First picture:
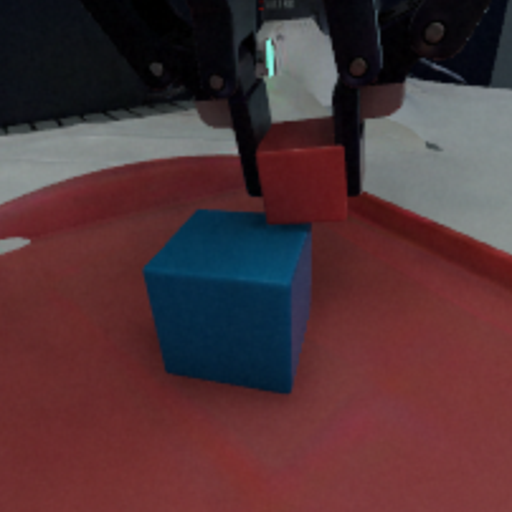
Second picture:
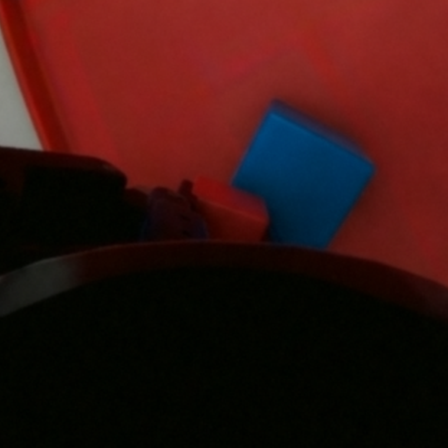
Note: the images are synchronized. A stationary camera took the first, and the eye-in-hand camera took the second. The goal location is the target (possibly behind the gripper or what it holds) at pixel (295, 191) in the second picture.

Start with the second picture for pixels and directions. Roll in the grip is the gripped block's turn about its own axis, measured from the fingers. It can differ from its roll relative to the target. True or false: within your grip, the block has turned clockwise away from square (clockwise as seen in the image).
False
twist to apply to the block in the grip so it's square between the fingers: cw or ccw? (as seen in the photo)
cw
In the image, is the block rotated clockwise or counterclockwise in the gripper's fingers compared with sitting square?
counterclockwise
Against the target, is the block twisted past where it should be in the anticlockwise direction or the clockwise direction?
anticlockwise
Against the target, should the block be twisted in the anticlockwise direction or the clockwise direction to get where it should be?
clockwise
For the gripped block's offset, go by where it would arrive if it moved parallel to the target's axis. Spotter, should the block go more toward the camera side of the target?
Yes
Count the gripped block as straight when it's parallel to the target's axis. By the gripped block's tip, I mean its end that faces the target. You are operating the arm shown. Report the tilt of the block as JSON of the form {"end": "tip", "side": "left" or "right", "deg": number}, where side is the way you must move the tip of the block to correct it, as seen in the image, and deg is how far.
{"end": "tip", "side": "right", "deg": 6}
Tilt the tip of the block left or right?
Right
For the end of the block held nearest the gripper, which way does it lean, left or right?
right
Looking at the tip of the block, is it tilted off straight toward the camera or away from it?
Away
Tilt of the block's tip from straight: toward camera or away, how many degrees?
Away, 6°
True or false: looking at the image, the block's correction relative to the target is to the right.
True
